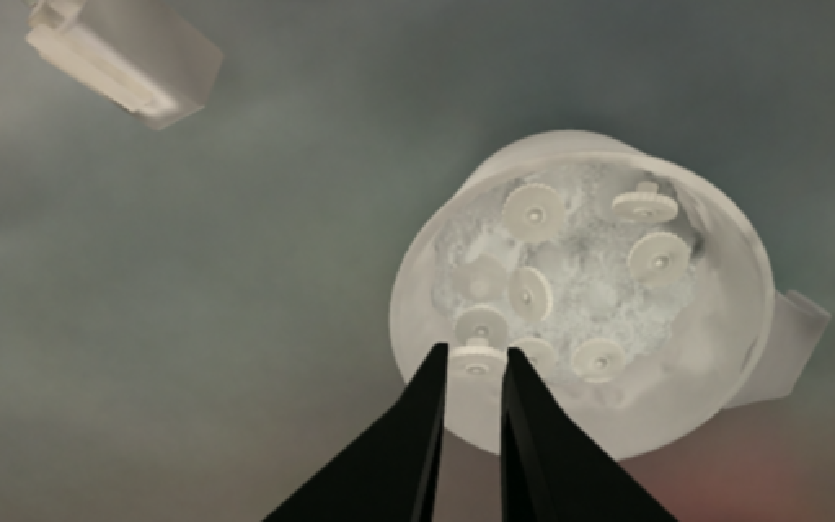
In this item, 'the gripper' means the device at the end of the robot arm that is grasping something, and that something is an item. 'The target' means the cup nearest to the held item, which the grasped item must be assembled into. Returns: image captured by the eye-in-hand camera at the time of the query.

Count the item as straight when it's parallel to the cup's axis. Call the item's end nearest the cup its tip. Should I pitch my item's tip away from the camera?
Yes.

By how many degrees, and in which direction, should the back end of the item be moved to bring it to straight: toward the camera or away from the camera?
26°, toward the camera

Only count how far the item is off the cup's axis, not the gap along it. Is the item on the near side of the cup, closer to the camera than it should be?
Yes

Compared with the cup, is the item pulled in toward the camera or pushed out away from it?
Pulled in

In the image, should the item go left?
No

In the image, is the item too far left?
Yes

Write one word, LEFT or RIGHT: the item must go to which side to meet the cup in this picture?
RIGHT
